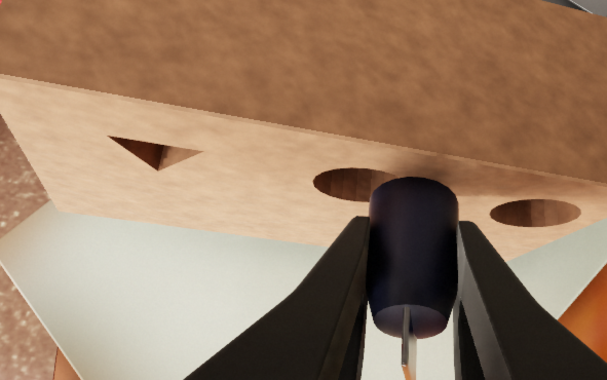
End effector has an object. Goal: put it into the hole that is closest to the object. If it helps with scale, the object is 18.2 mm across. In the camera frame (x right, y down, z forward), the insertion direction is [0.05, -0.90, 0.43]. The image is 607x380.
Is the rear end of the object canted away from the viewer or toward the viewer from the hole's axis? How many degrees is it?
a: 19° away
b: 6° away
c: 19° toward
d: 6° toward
c

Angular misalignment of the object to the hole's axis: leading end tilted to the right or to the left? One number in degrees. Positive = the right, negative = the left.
1

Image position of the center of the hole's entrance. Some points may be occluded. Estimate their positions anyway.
[360, 186]

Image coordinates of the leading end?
[413, 205]

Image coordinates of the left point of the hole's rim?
[312, 183]

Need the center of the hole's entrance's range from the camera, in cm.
12.6 cm

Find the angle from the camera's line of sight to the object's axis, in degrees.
53

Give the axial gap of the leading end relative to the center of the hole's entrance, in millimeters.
3.8

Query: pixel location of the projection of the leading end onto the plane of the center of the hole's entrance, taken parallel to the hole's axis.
[414, 188]

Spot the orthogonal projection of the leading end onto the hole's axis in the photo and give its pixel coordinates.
[359, 203]
